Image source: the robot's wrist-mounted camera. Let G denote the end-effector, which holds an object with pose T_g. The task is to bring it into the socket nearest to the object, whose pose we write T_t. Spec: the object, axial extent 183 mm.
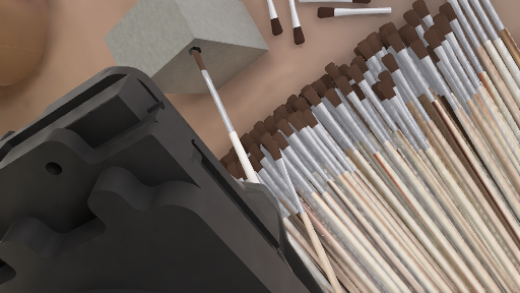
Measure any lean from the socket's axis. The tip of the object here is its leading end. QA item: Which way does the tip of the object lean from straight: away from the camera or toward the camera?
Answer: The tip leans 3.9° toward the camera.

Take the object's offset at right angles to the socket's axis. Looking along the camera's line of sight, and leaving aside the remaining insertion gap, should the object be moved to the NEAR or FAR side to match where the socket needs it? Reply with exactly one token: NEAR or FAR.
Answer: FAR

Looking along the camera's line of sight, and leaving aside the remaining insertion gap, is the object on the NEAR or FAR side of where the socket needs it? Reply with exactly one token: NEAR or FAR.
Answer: NEAR

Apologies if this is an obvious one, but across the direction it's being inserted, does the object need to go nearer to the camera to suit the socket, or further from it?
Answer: further

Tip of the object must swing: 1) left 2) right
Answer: 1

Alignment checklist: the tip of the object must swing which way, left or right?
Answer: left

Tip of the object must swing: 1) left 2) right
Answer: 1
